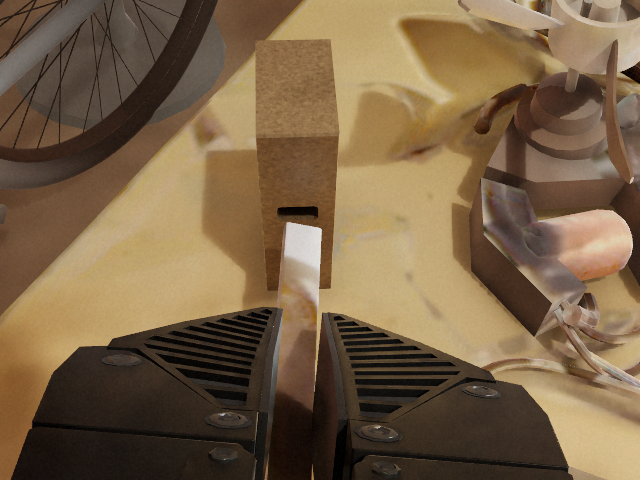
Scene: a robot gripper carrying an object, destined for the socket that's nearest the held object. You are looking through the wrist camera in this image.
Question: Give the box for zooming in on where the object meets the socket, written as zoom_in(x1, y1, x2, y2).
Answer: zoom_in(220, 170, 430, 380)
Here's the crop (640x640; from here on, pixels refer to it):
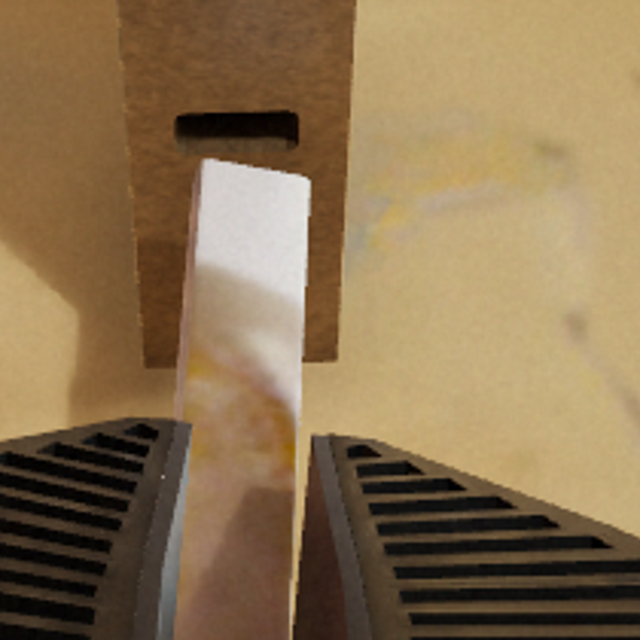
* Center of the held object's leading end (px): (251, 183)
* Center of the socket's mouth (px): (236, 132)
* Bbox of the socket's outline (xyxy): [172, 110, 299, 155]
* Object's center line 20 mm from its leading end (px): (239, 384)
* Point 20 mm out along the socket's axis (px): (245, 326)
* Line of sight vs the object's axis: 51°
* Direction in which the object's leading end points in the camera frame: [0.03, -0.79, 0.62]
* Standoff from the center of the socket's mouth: 7.2 mm
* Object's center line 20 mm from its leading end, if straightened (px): (261, 387)
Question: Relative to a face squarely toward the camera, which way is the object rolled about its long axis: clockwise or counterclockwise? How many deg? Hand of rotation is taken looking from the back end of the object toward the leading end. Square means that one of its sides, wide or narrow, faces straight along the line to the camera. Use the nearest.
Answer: 10° clockwise
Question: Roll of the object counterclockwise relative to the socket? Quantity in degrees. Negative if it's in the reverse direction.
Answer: -13
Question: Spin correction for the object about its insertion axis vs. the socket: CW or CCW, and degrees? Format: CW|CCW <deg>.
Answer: CCW 13
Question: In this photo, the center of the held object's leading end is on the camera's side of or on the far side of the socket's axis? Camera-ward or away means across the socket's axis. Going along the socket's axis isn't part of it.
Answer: Camera's side
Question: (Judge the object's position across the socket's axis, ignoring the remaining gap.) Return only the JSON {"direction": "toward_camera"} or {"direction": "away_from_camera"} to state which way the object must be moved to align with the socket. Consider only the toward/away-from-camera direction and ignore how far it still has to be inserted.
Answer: {"direction": "away_from_camera"}
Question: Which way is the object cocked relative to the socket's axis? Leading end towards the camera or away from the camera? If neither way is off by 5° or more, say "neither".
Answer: neither
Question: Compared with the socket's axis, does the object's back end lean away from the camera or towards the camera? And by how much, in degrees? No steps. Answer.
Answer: 1° towards
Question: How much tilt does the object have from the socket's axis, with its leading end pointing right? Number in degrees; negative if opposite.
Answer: 5
